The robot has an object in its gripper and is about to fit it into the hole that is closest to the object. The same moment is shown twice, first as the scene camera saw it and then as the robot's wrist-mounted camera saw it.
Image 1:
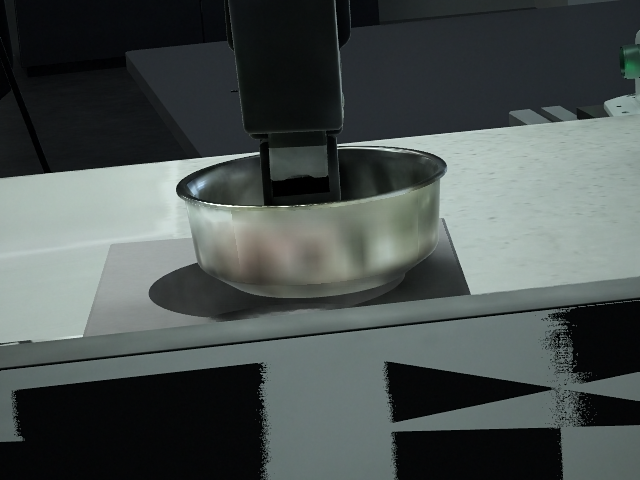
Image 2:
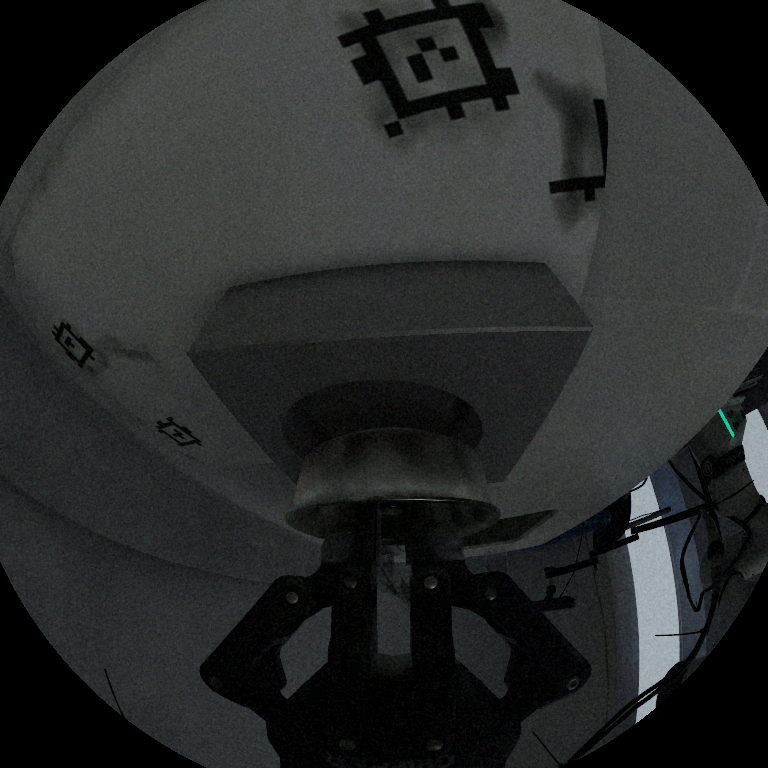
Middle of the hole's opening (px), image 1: (276, 281)
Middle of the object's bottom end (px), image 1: (319, 273)
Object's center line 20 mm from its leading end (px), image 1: (314, 208)
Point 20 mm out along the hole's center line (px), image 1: (271, 215)
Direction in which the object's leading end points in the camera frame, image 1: [0.08, 0.97, 0.24]
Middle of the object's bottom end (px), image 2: (391, 459)
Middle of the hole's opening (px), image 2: (381, 444)
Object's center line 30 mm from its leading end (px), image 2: (392, 530)
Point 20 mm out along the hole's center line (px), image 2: (381, 495)
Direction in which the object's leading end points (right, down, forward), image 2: [0.00, -0.76, 0.65]
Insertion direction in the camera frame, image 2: [0.01, -0.77, 0.64]
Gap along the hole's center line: 0.4 mm
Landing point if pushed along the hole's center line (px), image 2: (391, 458)
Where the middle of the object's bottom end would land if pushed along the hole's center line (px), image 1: (319, 275)
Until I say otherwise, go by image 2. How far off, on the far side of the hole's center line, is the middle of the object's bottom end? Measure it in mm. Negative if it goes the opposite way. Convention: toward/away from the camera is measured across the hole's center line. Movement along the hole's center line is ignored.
12.5
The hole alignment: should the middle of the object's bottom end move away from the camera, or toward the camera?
Toward
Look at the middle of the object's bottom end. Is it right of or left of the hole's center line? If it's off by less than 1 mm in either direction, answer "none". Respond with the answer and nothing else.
Right
